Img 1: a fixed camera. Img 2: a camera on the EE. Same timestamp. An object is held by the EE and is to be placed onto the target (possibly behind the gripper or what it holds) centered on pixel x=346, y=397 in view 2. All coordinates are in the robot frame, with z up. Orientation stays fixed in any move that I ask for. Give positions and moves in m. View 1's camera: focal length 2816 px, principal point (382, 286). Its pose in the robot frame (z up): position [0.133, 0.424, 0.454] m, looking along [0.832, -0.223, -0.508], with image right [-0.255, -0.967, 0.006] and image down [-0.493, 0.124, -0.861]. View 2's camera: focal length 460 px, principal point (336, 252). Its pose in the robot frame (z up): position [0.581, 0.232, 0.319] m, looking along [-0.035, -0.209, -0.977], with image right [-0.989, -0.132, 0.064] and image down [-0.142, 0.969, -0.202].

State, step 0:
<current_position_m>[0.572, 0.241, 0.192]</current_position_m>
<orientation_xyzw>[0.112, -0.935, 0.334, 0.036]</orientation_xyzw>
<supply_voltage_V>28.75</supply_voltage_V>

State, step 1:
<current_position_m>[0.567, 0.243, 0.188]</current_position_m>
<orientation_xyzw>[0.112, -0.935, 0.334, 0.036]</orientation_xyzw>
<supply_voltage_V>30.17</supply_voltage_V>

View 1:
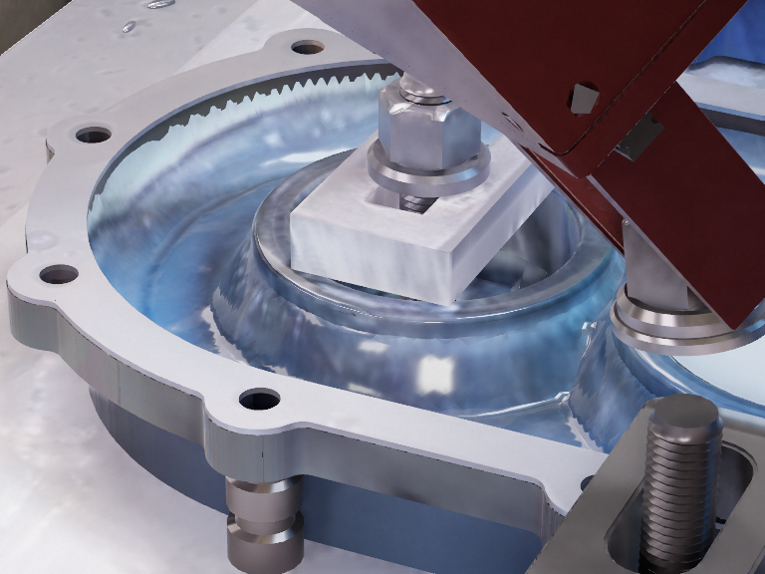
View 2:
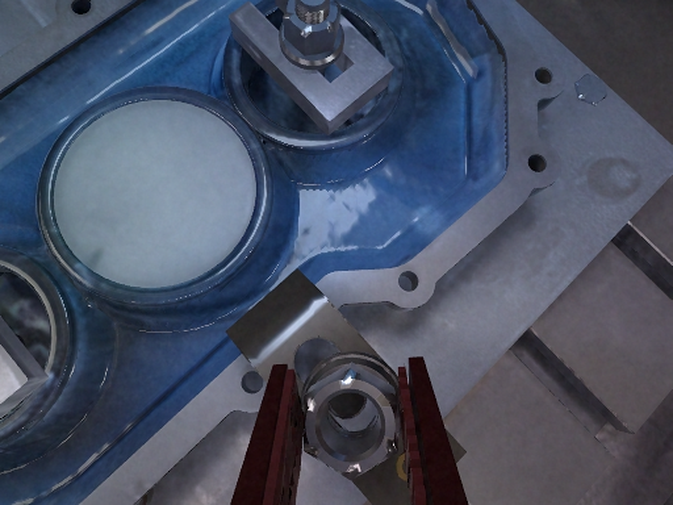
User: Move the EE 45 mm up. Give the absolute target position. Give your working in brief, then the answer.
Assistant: Now at [0.567, 0.243, 0.188]
Move by [0.000, 0.000, 0.045]
x: 0.567 + 0.000 = 0.567
y: 0.243 + 0.000 = 0.243
z: 0.188 + 0.045 = 0.233
Final answer: [0.567, 0.243, 0.233]
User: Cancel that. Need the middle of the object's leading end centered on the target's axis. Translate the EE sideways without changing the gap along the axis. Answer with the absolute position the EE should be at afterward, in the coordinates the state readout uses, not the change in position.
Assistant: [0.567, 0.243, 0.188]
